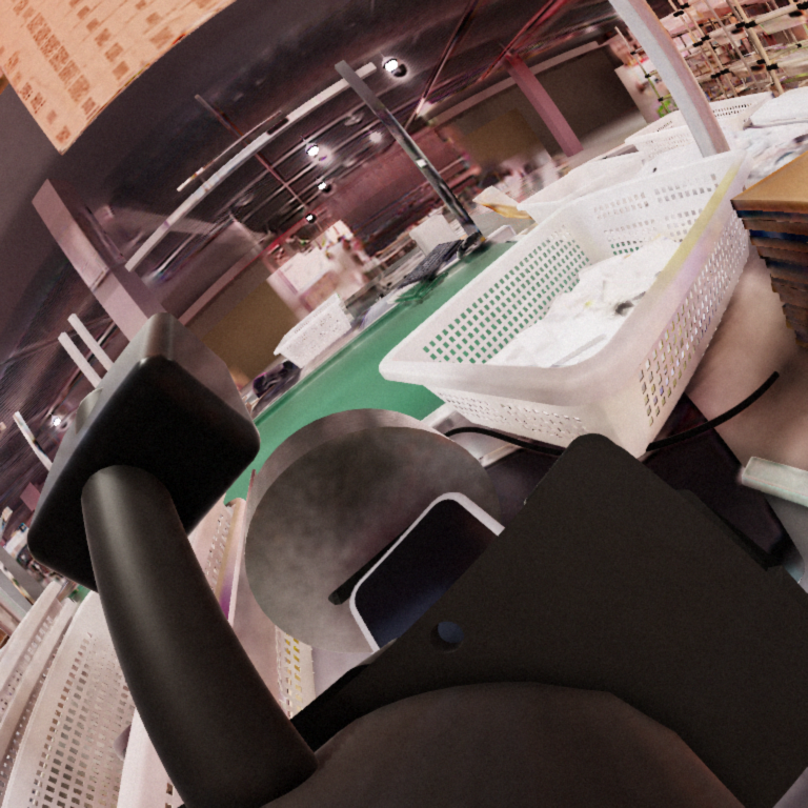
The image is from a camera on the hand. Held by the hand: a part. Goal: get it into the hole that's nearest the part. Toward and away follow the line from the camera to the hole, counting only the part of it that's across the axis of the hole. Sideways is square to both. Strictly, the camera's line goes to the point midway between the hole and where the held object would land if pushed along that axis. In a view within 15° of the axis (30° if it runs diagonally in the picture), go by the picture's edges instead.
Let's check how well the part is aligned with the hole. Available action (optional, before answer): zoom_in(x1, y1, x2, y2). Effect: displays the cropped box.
zoom_in(260, 390, 520, 650)
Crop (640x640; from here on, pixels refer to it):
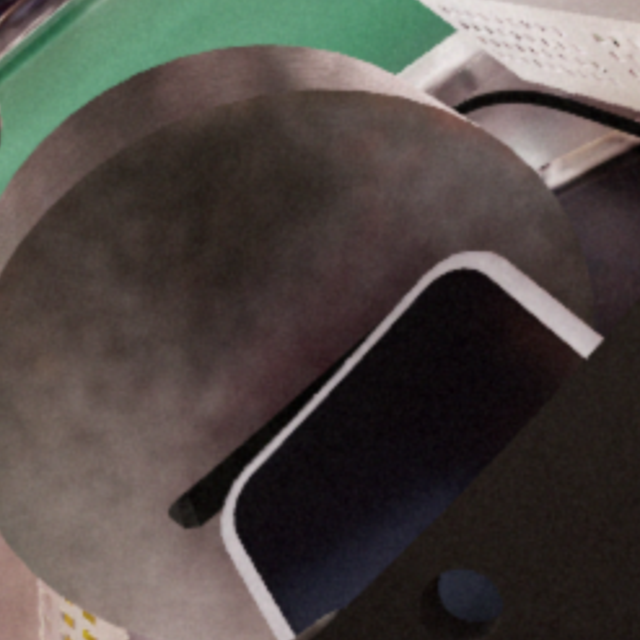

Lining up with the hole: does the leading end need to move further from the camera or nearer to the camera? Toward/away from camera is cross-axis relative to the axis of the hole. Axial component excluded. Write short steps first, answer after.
Leading end at (342, 381), hole at (305, 414)
Gap along the axis ≈ 18.0 mm
Pushed straight in, it lands at (315, 340)
Its miss has a component of 58.9 px nearer to the camera
Scale that way ≈ 3.73 px/mm
Offset = 58.9 / 3.73 = 15.8 mm
So: further

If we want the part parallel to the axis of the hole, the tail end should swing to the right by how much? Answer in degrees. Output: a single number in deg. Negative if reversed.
-4

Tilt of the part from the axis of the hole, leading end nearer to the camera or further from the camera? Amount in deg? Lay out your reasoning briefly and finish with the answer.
If it were straight, the part would be seen about 36° from end-on
It's seen about 46° from end-on
Its tail end leans 46 - 36 = 10° further from the camera, so its leading end points nearer to the camera
So: 10° nearer

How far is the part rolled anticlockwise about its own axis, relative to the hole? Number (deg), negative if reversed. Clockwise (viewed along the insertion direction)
6

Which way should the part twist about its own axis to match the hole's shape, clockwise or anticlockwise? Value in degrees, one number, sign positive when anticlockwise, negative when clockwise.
-6

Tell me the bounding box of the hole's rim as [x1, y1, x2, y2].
[169, 287, 443, 528]

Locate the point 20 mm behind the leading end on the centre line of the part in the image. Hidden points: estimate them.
(390, 440)

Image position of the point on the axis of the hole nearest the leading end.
(330, 458)

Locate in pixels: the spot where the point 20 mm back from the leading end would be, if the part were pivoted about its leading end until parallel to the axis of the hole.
(377, 434)
